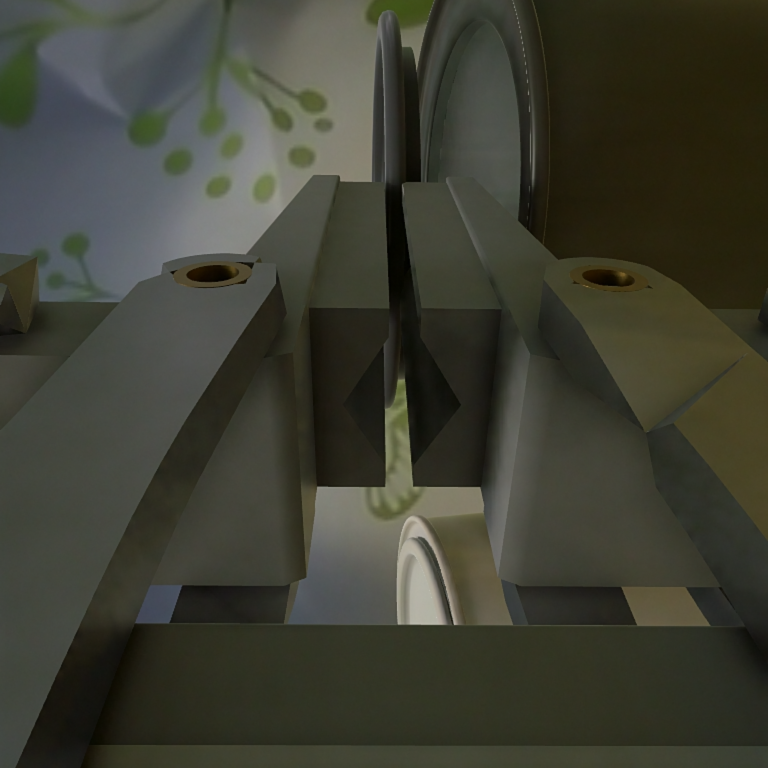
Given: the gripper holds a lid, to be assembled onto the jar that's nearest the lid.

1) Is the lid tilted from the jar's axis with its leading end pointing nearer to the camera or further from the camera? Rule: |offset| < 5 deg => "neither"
Nearer

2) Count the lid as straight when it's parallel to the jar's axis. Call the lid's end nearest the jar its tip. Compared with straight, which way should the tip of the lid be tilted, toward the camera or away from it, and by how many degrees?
Away from the camera, 7°

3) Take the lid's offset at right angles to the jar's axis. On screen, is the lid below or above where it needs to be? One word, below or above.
below

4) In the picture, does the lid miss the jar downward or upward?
It misses downward in the picture.

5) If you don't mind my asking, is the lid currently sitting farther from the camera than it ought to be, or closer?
closer

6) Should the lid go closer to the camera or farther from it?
Farther

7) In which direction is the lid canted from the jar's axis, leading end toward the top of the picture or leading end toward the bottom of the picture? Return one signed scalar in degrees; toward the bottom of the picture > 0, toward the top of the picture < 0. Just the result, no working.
1

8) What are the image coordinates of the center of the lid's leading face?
[404, 222]

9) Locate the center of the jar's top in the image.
[449, 194]

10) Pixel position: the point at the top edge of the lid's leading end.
[407, 48]

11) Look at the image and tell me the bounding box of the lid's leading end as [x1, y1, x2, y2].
[394, 47, 420, 378]

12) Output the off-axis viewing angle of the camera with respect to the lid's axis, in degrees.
85 deg

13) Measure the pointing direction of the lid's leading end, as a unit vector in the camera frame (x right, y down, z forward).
[1.00, 0.00, 0.05]

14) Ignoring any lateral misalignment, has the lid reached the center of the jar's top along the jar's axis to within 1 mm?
No

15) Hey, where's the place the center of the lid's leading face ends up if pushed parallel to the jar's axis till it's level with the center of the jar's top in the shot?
[458, 222]
